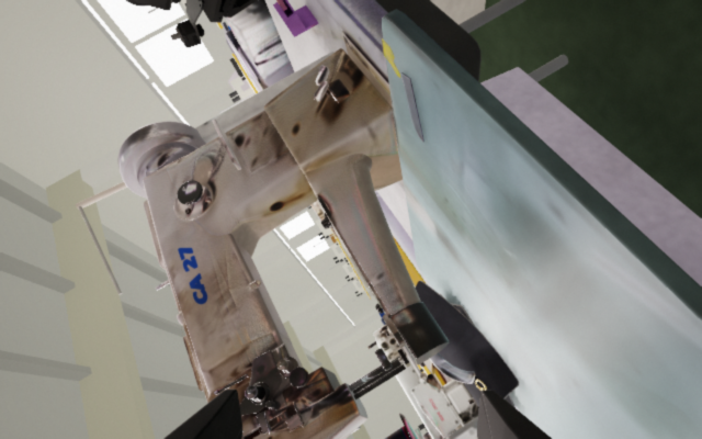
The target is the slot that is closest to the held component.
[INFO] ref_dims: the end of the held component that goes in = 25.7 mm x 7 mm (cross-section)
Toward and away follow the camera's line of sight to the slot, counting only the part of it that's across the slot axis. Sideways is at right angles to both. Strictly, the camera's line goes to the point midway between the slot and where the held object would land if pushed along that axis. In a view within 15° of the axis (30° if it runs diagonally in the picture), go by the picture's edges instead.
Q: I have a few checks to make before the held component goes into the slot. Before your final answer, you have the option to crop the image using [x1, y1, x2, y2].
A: [230, 0, 340, 110]
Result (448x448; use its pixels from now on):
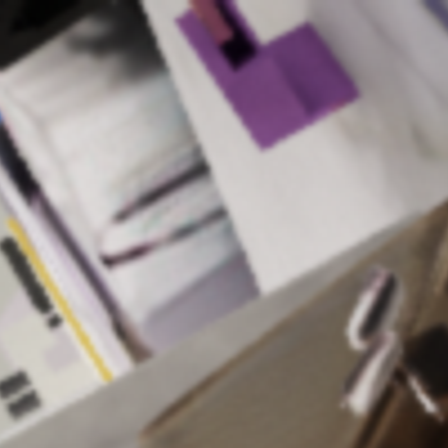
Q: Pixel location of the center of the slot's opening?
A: (227, 33)
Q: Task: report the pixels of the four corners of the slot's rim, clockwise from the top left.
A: (200, 17), (221, 1), (253, 50), (233, 65)
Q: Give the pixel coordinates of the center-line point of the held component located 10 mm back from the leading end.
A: (206, 10)
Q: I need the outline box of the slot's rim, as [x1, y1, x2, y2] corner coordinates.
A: [200, 1, 253, 65]
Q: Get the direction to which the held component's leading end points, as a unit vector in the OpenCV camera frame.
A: [0.29, 0.19, 0.94]
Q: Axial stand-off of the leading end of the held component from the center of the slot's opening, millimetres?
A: 3.8 mm
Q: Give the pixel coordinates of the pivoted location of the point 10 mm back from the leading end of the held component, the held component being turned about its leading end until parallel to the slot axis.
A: (207, 10)
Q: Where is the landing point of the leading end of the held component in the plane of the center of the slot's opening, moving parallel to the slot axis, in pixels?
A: (222, 35)
